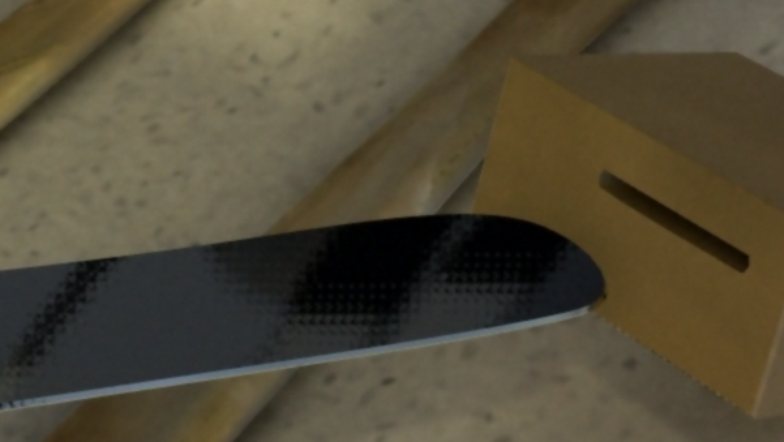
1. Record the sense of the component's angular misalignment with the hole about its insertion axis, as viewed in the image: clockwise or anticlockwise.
clockwise
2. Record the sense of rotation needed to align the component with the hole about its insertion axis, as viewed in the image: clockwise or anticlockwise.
anticlockwise
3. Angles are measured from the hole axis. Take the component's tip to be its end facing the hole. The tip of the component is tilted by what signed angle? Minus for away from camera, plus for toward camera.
+6.5°
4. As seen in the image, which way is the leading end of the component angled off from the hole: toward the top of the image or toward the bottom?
top
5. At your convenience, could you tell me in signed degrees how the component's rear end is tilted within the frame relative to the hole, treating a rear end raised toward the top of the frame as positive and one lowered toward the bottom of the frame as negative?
-3.8°
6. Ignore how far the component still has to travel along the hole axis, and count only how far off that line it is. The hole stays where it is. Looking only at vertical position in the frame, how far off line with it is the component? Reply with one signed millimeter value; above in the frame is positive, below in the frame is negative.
-3 mm
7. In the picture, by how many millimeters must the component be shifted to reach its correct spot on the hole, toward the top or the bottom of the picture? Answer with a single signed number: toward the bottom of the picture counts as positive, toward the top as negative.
-3 mm
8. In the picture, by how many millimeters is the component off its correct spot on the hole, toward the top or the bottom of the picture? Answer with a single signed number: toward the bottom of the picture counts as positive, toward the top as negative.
+3 mm
